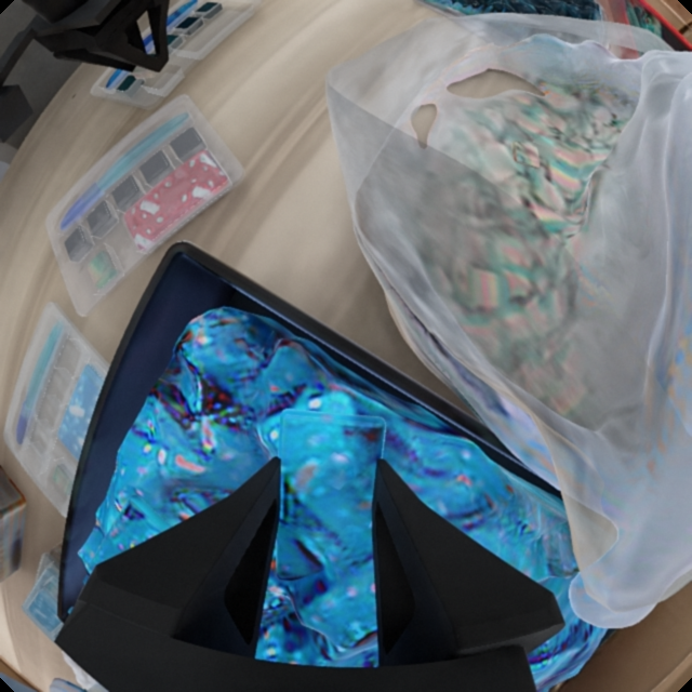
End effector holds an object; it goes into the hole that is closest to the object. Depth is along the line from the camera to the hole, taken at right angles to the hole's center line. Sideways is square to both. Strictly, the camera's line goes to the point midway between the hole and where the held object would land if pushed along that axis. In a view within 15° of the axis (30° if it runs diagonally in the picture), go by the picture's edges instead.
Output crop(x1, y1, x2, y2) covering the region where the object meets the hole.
crop(110, 10, 220, 120)
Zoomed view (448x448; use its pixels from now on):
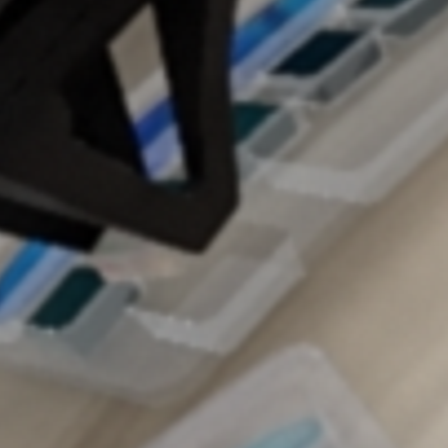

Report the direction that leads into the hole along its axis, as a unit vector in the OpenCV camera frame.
[-0.02, -0.02, 1.00]

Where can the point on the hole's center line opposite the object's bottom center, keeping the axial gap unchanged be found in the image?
(183, 236)

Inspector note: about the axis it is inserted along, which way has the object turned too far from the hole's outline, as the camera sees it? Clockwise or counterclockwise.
counterclockwise

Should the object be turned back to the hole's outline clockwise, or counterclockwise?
clockwise

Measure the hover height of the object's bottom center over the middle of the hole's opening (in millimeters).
10.7 mm

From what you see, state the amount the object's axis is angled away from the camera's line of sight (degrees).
56.2 degrees

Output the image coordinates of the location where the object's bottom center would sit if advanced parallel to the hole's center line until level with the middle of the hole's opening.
(188, 279)

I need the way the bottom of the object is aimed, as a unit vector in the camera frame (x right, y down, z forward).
[-0.03, -0.03, 1.00]

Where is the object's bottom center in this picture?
(166, 248)
